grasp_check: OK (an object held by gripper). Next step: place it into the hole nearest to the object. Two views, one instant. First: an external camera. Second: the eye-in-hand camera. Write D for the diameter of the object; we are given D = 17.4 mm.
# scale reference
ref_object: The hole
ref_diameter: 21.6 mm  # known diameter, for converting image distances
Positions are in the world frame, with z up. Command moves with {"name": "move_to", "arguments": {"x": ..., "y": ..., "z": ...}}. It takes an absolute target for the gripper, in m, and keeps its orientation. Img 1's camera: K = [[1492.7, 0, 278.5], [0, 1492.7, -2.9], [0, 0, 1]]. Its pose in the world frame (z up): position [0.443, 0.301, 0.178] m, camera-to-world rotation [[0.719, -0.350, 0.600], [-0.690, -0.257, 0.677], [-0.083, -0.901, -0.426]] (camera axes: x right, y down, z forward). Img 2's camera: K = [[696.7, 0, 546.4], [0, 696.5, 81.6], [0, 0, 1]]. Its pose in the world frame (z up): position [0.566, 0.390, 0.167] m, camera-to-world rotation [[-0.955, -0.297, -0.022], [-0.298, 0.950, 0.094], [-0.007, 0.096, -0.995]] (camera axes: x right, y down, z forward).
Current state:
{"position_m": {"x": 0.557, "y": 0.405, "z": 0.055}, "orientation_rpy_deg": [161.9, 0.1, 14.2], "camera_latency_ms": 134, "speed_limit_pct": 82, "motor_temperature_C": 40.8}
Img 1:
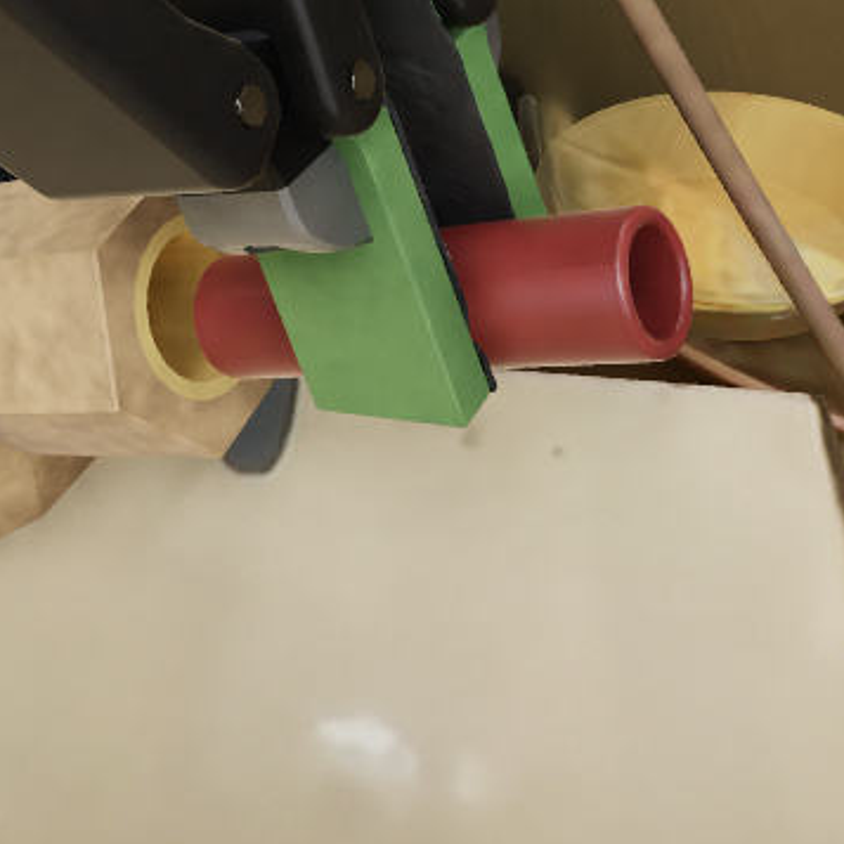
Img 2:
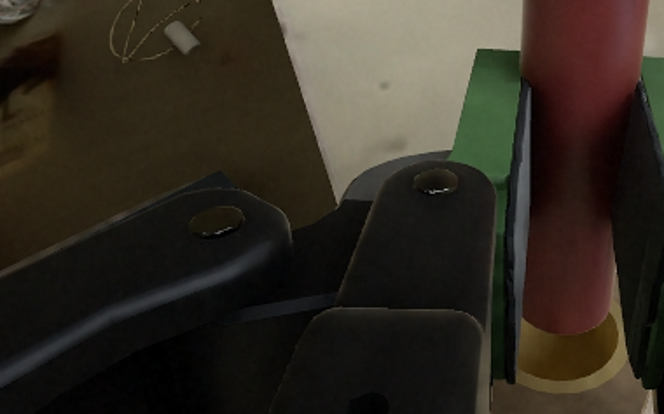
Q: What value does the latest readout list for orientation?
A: [161.9, 0.1, 14.2]
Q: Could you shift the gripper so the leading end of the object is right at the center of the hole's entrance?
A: {"name": "move_to", "arguments": {"x": 0.556, "y": 0.411, "z": 0.055}}
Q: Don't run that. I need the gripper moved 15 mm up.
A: {"name": "move_to", "arguments": {"x": 0.557, "y": 0.405, "z": 0.070}}
